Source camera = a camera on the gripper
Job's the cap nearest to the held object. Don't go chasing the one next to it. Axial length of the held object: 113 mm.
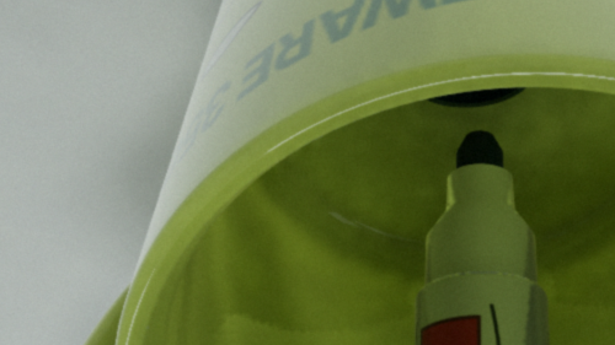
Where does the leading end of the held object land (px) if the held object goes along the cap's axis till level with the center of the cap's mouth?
(474, 65)
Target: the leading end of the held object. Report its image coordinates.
(479, 133)
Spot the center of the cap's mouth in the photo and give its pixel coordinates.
(472, 77)
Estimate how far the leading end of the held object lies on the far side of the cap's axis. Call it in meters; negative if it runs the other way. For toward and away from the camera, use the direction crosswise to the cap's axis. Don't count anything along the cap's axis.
-0.0033
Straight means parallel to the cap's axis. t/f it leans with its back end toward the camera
true
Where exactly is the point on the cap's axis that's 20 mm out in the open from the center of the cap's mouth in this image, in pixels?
(482, 205)
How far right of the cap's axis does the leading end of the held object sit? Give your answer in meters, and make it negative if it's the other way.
0.0004
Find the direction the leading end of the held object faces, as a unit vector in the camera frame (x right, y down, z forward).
[-0.02, -0.92, 0.39]
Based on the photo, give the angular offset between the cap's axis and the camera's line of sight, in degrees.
60 deg
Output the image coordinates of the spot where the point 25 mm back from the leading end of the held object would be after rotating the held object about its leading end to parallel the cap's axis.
(493, 304)
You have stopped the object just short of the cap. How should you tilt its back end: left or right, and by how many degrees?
Right, 3°
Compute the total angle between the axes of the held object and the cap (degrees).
5 deg
